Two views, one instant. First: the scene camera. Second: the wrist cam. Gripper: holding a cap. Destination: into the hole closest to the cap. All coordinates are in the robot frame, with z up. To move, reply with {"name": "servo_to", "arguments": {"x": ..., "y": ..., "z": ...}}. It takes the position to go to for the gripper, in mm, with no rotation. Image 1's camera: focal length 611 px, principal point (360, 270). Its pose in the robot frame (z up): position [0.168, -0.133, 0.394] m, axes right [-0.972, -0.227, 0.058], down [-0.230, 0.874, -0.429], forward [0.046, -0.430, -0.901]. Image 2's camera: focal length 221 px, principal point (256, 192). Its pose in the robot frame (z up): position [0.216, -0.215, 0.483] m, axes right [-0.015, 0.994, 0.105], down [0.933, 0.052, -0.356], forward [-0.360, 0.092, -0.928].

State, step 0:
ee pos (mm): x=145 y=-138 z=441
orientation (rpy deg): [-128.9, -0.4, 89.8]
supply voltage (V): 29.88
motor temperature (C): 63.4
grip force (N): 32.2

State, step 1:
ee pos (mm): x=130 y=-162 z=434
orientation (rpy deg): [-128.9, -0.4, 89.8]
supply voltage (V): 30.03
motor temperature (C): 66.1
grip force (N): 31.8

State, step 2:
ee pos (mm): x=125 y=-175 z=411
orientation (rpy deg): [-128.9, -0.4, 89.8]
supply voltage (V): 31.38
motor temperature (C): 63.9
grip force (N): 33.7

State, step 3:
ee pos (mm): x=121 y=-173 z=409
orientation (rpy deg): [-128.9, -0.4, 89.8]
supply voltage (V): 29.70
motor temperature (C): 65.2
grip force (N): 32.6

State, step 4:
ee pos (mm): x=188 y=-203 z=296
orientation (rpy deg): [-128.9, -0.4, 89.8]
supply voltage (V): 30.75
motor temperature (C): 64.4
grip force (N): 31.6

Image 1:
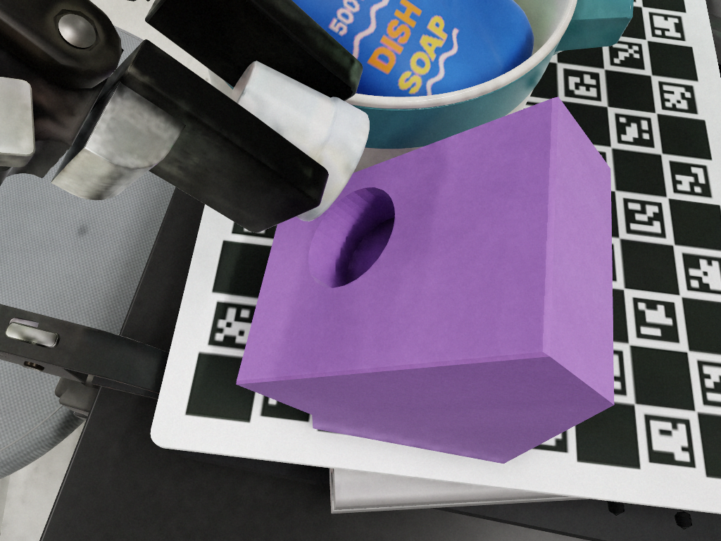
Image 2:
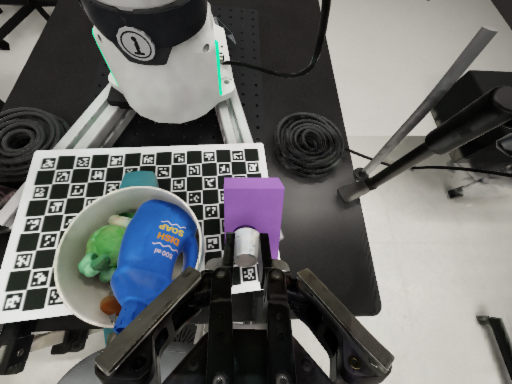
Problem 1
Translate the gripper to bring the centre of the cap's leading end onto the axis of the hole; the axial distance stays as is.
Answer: {"name": "servo_to", "arguments": {"x": 199, "y": -202, "z": 285}}

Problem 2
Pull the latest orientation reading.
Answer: [-128.9, -0.4, 89.8]

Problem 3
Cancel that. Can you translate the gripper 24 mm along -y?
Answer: {"name": "servo_to", "arguments": {"x": 188, "y": -227, "z": 296}}
